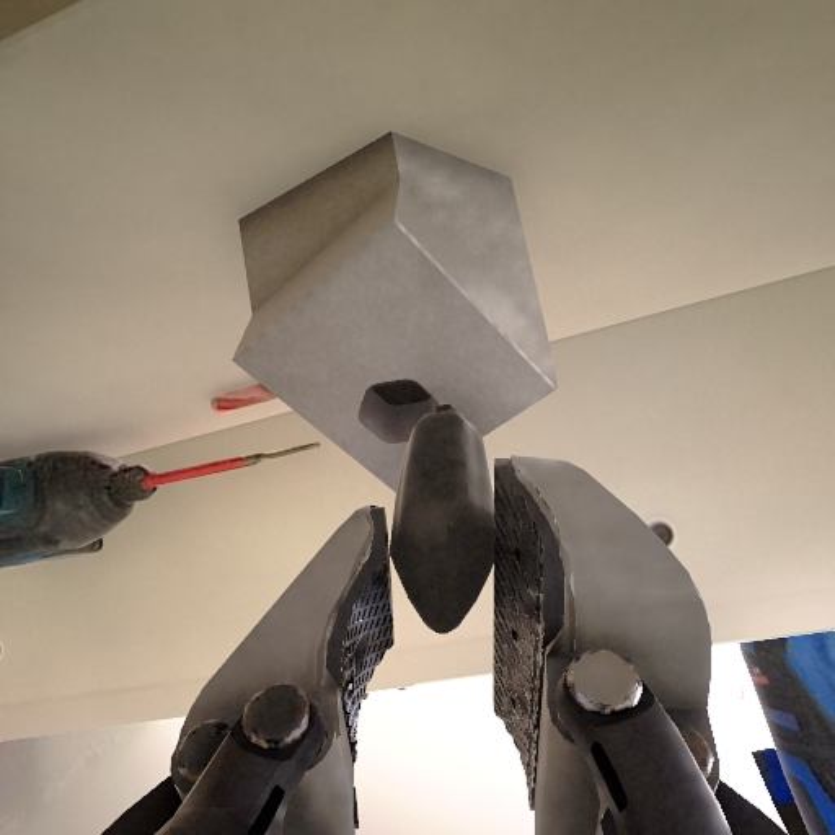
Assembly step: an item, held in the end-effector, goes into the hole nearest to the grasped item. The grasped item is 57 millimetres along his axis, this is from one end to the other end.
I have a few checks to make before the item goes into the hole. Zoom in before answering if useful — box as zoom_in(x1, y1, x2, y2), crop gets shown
zoom_in(250, 350, 600, 700)
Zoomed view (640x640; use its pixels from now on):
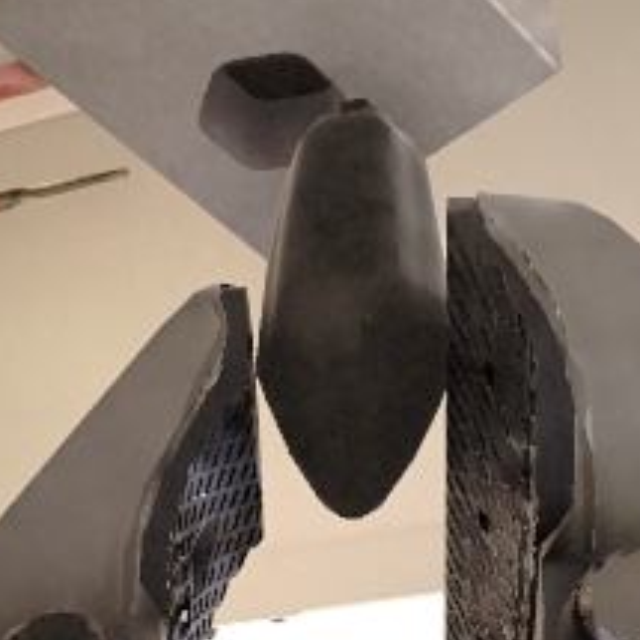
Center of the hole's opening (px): (272, 113)
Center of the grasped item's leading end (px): (356, 116)
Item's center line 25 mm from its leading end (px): (355, 256)
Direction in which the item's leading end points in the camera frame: [0.04, -0.60, 0.80]
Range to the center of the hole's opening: 16.4 cm
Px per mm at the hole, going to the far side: 6.3
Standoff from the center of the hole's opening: 4.3 mm
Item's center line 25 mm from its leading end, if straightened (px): (353, 259)
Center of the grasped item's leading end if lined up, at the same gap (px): (270, 134)
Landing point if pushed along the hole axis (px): (356, 95)

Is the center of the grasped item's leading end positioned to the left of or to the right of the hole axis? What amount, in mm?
10.4 mm right

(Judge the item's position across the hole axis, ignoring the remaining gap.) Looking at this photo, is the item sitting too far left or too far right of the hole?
It's sitting too far right.

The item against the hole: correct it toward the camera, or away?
away

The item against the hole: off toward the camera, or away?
toward the camera

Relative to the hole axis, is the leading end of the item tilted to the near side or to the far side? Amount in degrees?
0.9° to the far side
